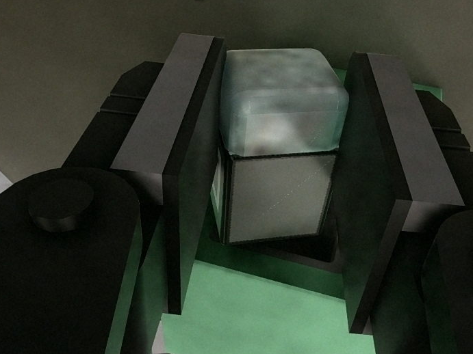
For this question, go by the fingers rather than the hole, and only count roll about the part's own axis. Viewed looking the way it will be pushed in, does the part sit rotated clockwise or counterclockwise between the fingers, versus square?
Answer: counterclockwise

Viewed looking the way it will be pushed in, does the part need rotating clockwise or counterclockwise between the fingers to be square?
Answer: clockwise

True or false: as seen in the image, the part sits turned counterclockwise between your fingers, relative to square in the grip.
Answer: True

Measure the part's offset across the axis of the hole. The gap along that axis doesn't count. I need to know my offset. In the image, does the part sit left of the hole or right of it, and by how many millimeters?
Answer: Left of it, 5.1 mm

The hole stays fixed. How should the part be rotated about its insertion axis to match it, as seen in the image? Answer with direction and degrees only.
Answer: clockwise 28 degrees

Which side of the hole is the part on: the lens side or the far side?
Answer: the lens side

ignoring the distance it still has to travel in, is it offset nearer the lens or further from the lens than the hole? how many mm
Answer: nearer the lens, 1.9 mm
